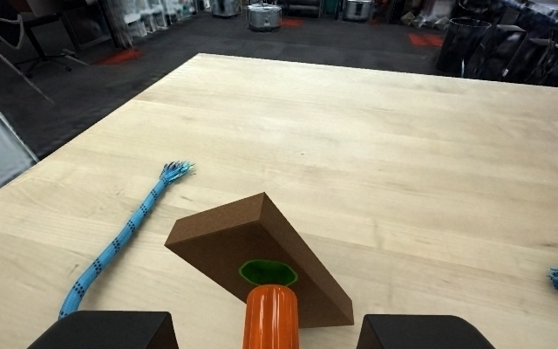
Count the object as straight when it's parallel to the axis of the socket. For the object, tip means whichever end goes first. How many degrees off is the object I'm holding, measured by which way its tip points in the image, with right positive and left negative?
-6°
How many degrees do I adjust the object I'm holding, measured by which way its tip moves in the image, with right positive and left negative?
6°
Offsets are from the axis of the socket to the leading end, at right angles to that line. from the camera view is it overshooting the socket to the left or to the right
to the right
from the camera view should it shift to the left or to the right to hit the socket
to the left
